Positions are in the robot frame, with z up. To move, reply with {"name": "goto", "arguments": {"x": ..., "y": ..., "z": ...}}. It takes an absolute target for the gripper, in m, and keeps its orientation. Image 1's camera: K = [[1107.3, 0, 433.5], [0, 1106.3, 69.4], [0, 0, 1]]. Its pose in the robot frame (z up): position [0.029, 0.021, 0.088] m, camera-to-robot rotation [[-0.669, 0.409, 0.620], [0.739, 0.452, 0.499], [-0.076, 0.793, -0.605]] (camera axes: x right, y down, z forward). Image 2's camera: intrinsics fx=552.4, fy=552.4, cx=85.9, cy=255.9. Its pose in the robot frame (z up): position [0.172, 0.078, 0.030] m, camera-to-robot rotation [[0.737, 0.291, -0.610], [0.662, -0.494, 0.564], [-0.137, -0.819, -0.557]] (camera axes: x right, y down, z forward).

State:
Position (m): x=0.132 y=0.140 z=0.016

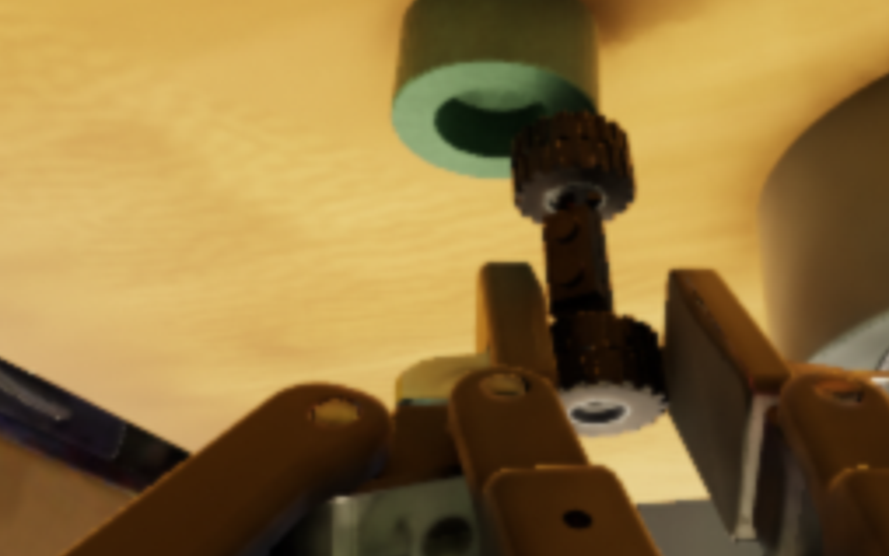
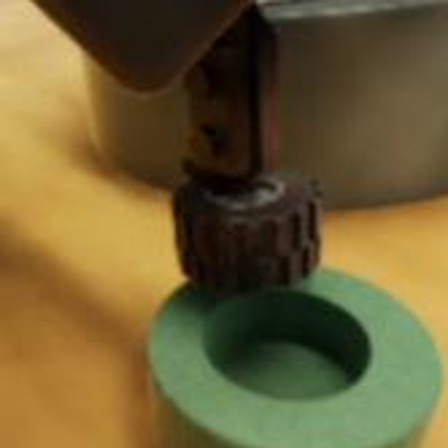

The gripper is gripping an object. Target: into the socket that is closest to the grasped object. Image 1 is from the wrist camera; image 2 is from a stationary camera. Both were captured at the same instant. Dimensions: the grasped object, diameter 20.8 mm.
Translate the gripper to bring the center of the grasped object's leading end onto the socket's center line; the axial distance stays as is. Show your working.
Now at x=0.132 y=0.140 z=0.016
Move by x=0.010 y=-0.009 z=0.000
x: 0.132 + 0.010 = 0.142
y: 0.140 - 0.009 = 0.131
z: 0.016 + 0.000 = 0.016
Answer: {"name": "goto", "arguments": {"x": 0.142, "y": 0.131, "z": 0.016}}
